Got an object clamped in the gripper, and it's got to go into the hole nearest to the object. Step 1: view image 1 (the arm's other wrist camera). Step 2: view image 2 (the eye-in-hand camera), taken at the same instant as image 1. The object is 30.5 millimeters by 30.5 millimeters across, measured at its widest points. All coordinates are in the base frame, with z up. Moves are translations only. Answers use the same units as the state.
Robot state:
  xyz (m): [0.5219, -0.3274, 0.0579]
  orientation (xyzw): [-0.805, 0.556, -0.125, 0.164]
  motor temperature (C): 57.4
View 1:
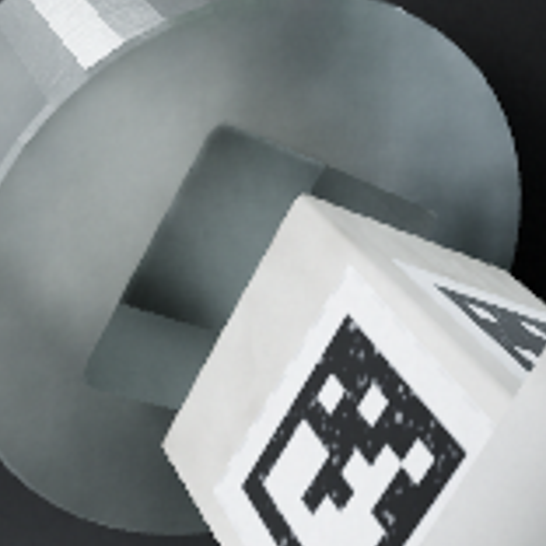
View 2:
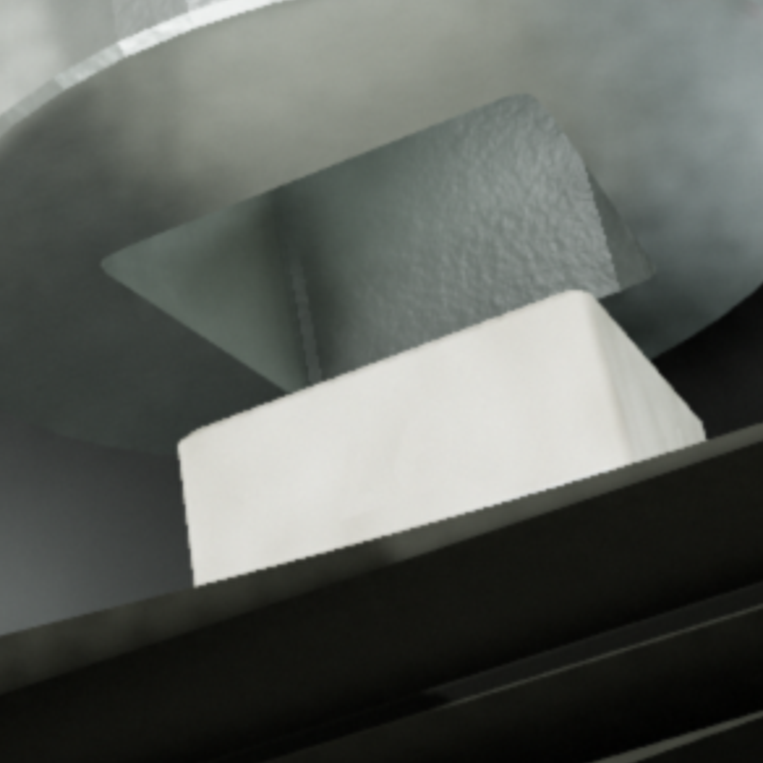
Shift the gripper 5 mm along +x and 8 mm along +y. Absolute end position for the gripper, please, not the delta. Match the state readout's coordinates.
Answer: [0.5269, -0.3194, 0.0579]
